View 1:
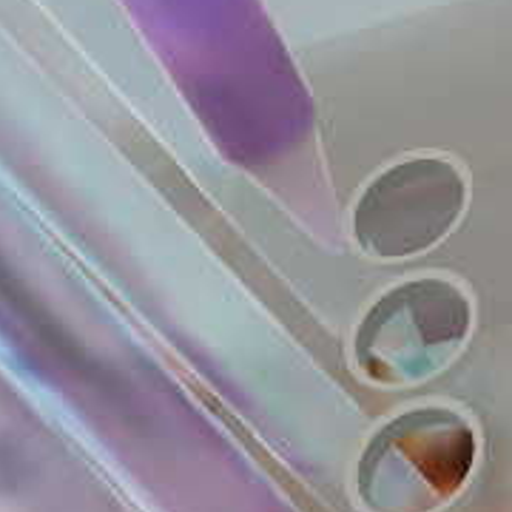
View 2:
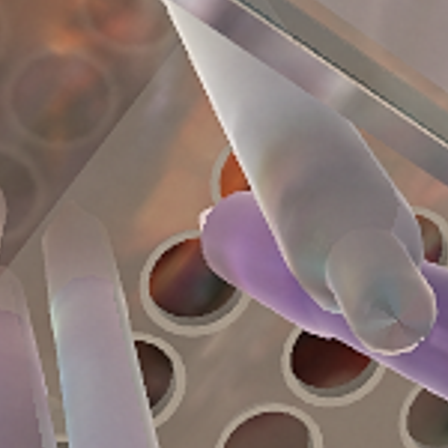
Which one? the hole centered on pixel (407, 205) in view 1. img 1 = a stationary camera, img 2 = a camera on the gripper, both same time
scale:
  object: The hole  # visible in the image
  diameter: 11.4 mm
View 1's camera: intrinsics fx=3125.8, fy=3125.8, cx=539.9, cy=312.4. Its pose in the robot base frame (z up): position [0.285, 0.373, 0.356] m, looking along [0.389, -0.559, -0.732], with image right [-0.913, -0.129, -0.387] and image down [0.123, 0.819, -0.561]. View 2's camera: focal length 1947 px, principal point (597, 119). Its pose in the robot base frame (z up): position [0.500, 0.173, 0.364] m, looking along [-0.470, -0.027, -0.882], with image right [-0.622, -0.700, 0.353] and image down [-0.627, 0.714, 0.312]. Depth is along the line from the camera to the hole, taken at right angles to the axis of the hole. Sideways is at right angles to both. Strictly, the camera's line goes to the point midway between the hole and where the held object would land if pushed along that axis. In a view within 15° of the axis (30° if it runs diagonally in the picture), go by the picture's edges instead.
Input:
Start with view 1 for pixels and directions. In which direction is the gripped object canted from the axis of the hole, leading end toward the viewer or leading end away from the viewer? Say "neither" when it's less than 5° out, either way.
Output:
Toward
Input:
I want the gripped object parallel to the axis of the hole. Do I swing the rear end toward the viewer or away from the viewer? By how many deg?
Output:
13° toward
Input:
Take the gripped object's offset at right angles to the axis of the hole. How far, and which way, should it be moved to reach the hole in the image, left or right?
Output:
7.7 mm right
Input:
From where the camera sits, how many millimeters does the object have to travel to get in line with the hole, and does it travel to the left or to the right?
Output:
7.7 mm, to the right
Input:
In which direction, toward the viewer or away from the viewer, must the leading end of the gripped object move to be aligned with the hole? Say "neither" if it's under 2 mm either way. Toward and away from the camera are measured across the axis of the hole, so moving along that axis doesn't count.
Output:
Away
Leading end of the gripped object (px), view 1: (341, 253)
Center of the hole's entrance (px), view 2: (268, 180)
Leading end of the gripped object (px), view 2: (204, 217)
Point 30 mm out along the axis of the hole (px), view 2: (326, 277)
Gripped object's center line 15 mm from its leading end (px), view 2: (244, 236)
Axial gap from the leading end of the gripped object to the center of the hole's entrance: 3.7 mm
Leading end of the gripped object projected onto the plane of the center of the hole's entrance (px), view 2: (199, 206)
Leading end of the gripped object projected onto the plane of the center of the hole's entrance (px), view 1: (358, 275)
